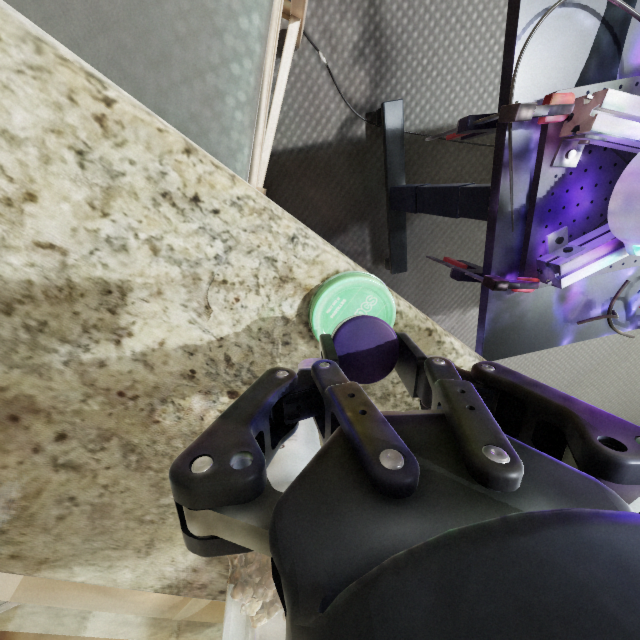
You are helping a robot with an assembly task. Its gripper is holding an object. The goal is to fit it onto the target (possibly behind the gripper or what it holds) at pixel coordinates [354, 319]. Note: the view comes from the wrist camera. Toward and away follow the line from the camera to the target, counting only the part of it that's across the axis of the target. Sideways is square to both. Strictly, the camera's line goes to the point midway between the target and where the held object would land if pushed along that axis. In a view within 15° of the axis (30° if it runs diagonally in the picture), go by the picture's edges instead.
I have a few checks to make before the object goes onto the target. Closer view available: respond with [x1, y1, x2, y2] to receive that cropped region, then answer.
[220, 220, 410, 410]
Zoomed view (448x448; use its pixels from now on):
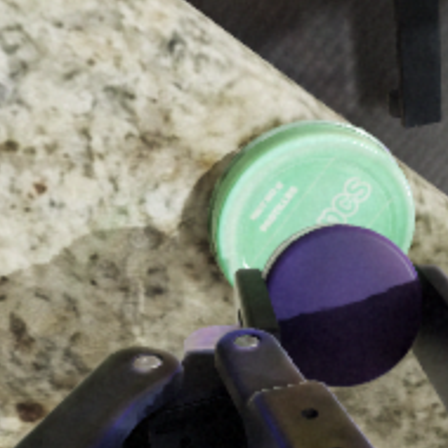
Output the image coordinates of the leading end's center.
(332, 298)
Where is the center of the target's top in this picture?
(317, 233)
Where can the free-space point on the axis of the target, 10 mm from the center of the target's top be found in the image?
(325, 246)
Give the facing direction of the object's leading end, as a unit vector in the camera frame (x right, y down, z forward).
[-0.05, -0.06, 1.00]
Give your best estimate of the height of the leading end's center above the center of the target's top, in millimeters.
51.6
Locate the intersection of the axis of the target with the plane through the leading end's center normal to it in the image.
(367, 313)
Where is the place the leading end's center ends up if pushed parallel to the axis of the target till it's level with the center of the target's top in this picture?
(289, 220)
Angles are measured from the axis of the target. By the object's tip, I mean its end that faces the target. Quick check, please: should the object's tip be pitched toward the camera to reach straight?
Yes
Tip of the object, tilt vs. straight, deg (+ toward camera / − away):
-21.6°
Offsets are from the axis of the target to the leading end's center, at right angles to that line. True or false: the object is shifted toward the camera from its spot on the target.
True
